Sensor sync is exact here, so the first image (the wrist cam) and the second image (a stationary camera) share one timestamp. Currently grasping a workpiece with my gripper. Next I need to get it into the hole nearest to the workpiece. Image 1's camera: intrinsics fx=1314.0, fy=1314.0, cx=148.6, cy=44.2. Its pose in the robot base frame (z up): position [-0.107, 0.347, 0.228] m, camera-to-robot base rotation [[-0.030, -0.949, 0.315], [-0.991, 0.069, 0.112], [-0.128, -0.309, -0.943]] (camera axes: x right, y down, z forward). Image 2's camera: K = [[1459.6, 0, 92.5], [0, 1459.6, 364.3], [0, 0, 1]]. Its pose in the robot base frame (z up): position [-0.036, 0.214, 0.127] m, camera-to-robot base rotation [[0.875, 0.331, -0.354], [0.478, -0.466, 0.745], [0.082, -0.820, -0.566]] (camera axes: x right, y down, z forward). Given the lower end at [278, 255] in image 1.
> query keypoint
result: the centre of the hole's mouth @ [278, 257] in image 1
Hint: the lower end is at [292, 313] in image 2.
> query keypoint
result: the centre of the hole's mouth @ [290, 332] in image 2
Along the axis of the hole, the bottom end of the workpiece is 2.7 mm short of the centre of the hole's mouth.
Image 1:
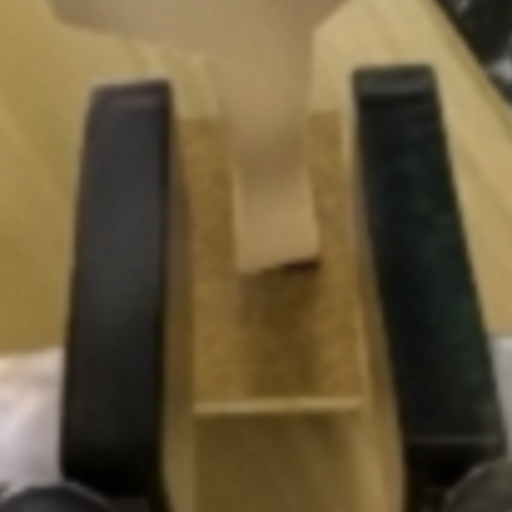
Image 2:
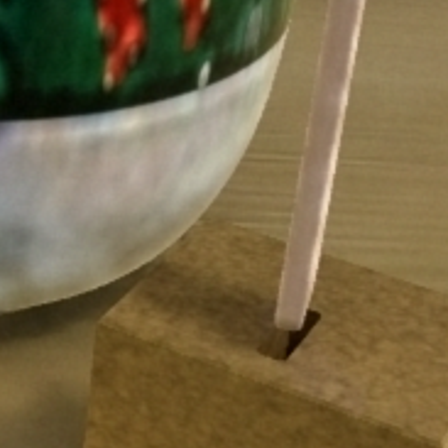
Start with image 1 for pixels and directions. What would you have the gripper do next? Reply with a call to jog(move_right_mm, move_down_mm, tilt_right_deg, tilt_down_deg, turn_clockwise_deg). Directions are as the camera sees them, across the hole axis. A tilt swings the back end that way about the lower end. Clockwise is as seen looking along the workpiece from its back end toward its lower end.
jog(0.0, -0.1, -1, 0, 13)
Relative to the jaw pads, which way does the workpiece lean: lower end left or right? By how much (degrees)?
0°
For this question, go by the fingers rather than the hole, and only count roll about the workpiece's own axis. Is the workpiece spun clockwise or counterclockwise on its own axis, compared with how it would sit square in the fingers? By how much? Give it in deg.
13° counterclockwise
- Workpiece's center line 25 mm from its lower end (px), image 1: [275, 225]
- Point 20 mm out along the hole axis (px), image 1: [273, 233]
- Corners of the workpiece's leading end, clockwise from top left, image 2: [287, 287], [313, 292], [298, 340], [271, 335]
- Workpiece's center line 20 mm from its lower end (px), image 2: [320, 157]
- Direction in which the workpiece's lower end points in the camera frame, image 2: [-0.07, 0.81, 0.58]
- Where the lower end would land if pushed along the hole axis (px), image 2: [289, 332]
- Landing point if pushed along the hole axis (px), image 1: [279, 258]
